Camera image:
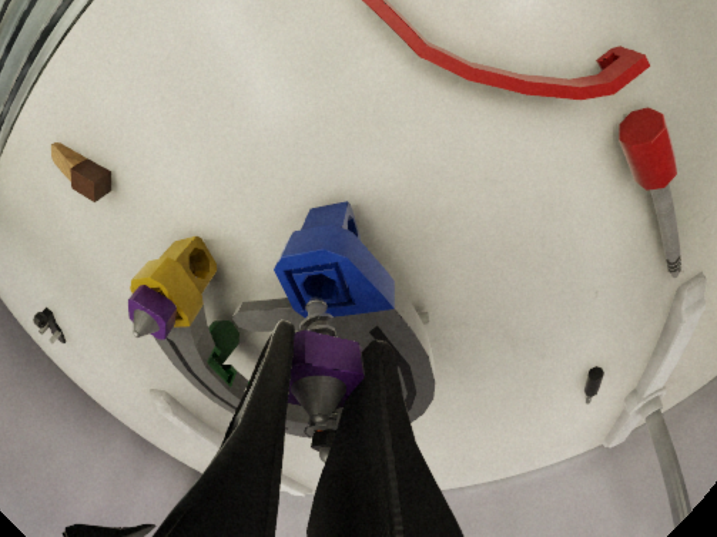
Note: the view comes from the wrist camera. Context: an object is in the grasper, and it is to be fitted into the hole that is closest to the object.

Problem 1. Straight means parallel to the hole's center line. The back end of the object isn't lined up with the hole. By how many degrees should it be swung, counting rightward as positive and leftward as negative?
-10.8°

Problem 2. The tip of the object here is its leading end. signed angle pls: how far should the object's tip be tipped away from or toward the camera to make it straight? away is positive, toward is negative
-3.9°
